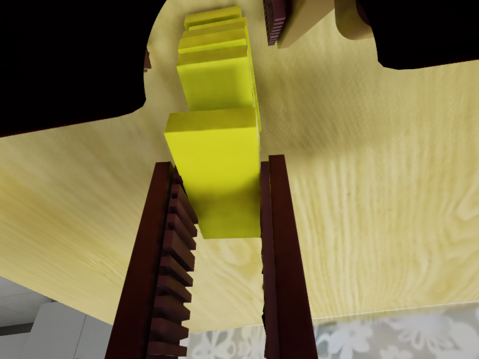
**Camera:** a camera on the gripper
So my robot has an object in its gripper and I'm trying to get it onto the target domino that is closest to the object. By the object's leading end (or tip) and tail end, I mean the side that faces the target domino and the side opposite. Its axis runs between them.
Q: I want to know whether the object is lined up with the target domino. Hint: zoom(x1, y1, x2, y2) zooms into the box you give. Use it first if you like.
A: zoom(90, 40, 340, 290)
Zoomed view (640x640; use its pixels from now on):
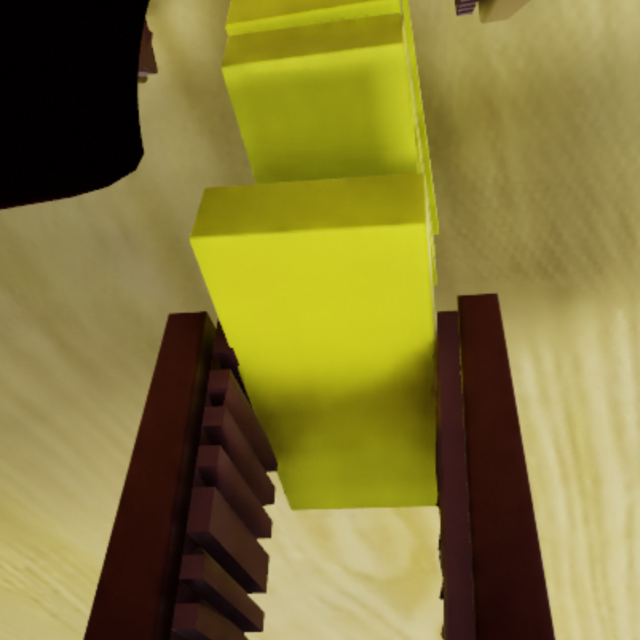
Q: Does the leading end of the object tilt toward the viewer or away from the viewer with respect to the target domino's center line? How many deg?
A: 0°
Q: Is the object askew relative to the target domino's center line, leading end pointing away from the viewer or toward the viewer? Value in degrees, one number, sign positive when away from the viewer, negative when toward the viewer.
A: 0
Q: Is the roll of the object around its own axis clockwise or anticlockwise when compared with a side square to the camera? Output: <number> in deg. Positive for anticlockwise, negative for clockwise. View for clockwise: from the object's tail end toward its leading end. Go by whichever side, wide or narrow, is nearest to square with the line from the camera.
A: 11
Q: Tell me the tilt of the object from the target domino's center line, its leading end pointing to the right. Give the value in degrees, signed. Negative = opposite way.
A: 3
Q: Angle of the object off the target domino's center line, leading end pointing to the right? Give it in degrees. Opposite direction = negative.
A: 3
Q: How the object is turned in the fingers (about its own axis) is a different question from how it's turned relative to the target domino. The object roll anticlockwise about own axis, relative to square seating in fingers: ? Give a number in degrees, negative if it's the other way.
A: -1
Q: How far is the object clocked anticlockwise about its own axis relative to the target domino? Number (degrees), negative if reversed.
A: -1
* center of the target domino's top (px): [345, 220]
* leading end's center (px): [347, 347]
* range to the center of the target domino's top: 10.0 cm
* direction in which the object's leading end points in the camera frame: [0.03, -0.75, 0.66]
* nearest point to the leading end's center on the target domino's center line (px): [344, 344]
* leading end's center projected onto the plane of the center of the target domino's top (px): [347, 223]
